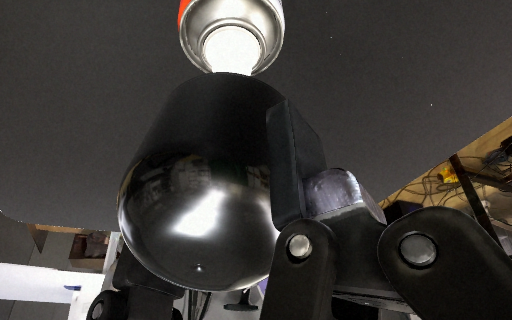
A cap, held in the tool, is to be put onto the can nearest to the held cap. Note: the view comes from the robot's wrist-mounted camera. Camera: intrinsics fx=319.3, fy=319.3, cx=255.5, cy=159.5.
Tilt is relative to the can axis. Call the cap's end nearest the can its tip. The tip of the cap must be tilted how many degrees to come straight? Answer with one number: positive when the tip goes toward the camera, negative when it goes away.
+15°
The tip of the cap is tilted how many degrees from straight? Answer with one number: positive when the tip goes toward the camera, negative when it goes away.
-15°
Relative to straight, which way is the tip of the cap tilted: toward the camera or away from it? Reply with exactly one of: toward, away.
away
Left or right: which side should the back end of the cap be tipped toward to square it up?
Right
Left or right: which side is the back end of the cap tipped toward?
Left
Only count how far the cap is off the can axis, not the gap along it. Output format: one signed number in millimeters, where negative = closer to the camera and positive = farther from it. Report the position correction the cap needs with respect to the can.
2.4
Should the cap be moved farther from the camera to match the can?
Yes
